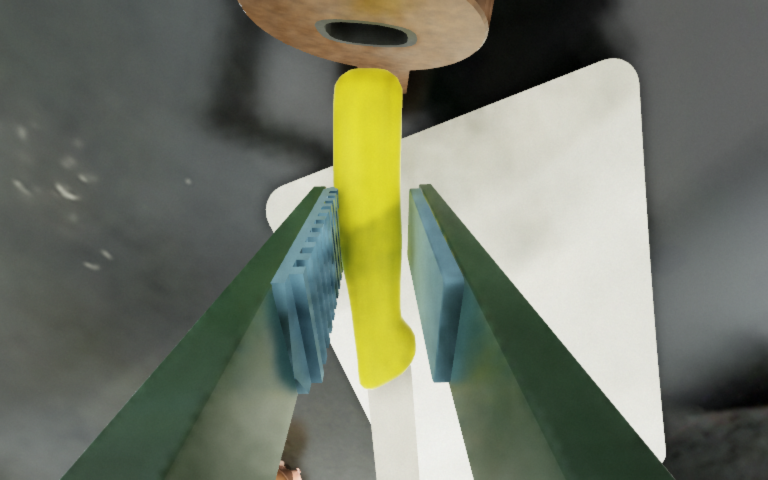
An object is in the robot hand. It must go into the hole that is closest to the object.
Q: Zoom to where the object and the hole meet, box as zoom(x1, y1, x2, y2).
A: zoom(80, 0, 460, 380)
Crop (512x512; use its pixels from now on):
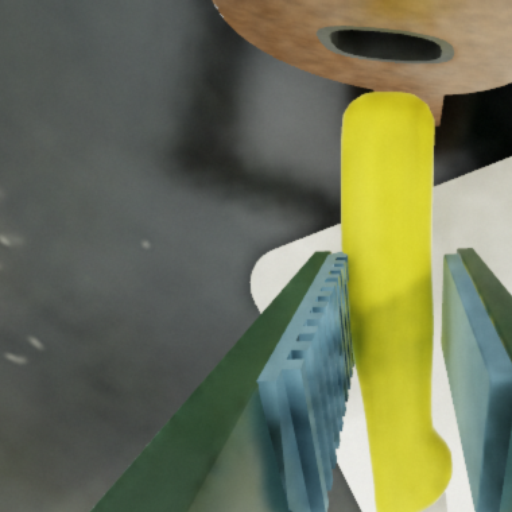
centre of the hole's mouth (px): (386, 46)
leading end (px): (383, 93)
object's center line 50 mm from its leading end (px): (396, 330)
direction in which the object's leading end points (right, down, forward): [-0.05, -1.00, -0.08]
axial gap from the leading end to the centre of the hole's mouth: 8 mm
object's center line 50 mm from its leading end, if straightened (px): (366, 320)
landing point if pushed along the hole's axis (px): (386, 47)

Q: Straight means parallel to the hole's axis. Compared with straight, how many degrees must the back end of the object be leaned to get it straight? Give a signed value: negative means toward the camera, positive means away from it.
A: +13°

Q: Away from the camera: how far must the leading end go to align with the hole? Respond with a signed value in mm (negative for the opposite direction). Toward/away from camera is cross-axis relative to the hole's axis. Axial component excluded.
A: 0

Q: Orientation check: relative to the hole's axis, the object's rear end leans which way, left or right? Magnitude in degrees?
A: right, 8 degrees

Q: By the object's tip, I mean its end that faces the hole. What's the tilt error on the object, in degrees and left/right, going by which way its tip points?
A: 8° left
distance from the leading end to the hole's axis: 0 mm
